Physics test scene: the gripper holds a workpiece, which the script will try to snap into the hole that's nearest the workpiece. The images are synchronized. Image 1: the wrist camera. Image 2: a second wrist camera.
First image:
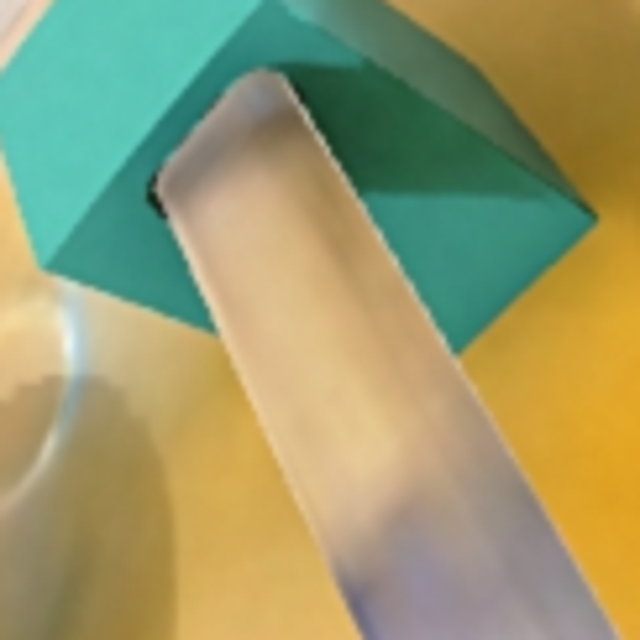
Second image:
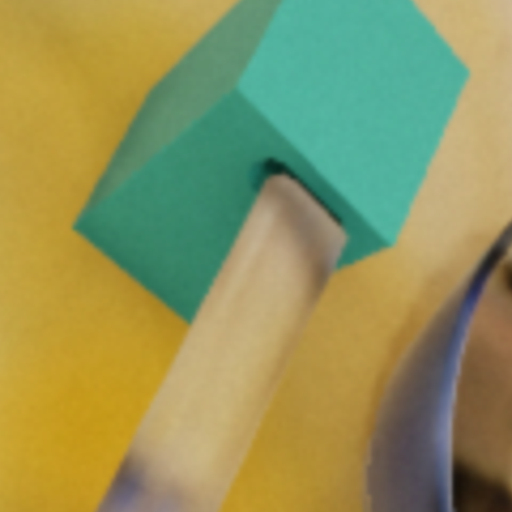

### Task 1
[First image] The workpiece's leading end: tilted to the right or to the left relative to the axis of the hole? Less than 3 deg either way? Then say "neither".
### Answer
neither
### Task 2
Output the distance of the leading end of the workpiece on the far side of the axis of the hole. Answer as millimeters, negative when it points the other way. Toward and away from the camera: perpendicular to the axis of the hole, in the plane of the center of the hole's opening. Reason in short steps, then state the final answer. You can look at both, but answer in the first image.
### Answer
The first image: leading end at [222, 137], hole at [223, 147]
The second image: leading end at [306, 213], hole at [295, 203]
Let g be the gap along the axis, d the offset away from the first image's camera, and s the offset to the right in the first image
s ≈ 0.3 mm
In the first image it looks -1.0 mm out along the axis: 0.6 g + 0.8 d = -1.0
In the second image it looks 2.3 mm across the axis (right is positive): -0.79 d + 0.61 s = 2.3
Solving: g = 1.9 mm, d = -2.7 mm
=> -2.7
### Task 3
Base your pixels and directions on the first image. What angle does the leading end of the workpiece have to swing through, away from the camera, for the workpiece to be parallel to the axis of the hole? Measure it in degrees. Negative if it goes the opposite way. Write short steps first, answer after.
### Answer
If it were straight, the workpiece would be seen about 36° from end-on
It's seen about 37° from end-on
Its rear end leans 37 - 36 = 1° further from the camera, so its leading end points nearer to the camera
=> 1
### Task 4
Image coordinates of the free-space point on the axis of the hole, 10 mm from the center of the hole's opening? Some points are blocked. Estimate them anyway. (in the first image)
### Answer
[250, 197]
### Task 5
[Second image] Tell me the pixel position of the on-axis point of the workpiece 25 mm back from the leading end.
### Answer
[247, 331]
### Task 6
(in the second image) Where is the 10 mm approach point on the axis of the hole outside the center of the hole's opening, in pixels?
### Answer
[273, 249]
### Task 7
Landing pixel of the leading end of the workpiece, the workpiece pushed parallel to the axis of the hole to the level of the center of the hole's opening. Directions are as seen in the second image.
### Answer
[310, 204]
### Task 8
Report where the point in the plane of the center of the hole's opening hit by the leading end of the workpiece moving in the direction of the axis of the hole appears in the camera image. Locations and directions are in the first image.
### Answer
[217, 128]
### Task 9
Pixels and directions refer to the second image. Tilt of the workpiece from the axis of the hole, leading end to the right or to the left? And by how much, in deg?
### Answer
1 deg right
